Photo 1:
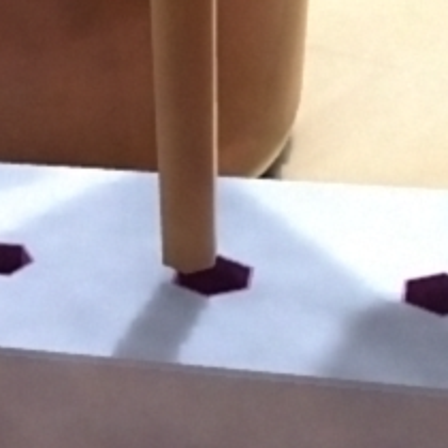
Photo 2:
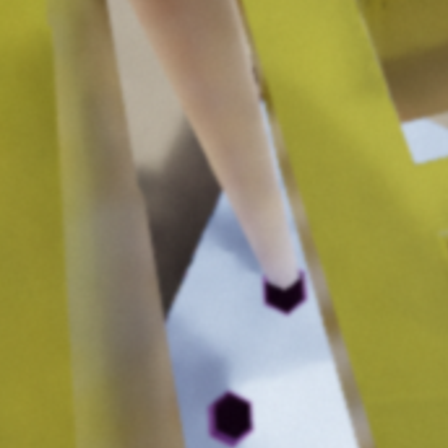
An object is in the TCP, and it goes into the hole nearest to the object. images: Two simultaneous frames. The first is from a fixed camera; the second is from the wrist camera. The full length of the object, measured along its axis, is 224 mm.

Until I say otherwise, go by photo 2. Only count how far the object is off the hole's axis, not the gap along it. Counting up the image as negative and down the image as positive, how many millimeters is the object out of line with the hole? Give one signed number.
-2 mm
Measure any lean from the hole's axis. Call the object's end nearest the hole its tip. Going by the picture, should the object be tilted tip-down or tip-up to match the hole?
tip-up
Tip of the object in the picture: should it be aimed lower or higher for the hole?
higher
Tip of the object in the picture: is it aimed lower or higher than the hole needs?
lower
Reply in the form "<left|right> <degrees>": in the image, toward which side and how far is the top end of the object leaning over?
left 3
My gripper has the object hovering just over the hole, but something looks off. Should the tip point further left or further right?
Further left.
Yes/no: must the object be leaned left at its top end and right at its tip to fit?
no
